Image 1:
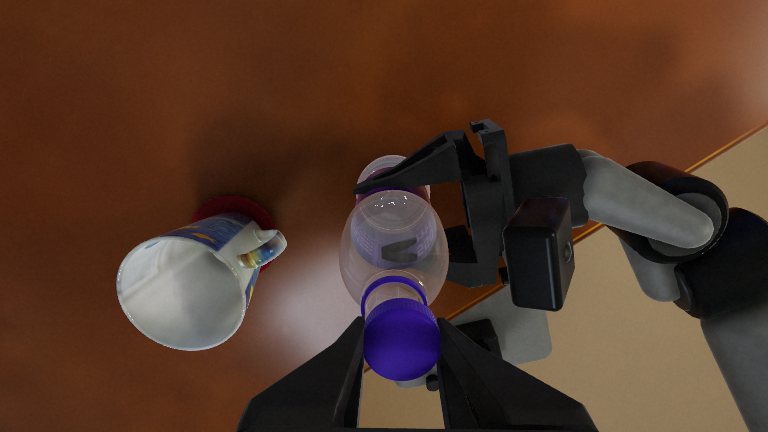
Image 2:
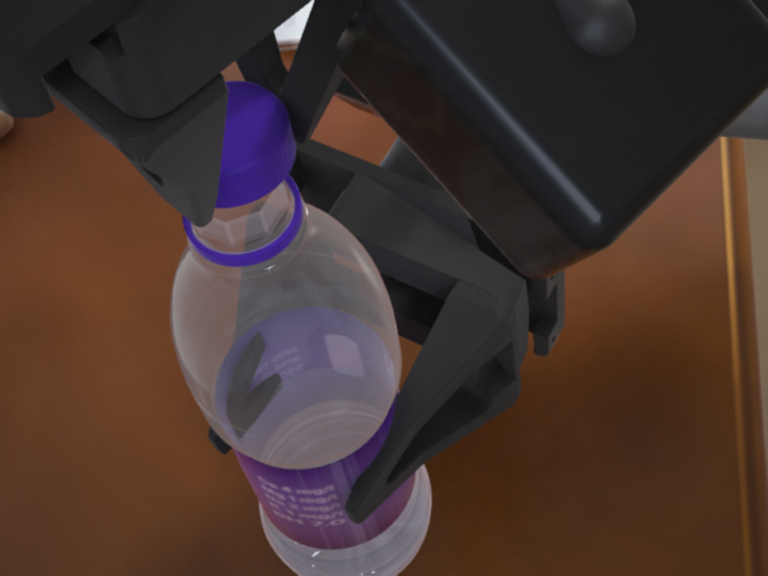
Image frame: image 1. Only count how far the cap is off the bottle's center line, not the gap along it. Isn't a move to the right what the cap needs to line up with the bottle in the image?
No

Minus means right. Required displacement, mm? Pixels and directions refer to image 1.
3 mm

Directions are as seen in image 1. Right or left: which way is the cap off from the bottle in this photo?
It's off to the right.

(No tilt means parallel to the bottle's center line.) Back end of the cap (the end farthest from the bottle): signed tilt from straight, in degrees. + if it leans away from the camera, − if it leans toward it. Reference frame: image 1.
-4°
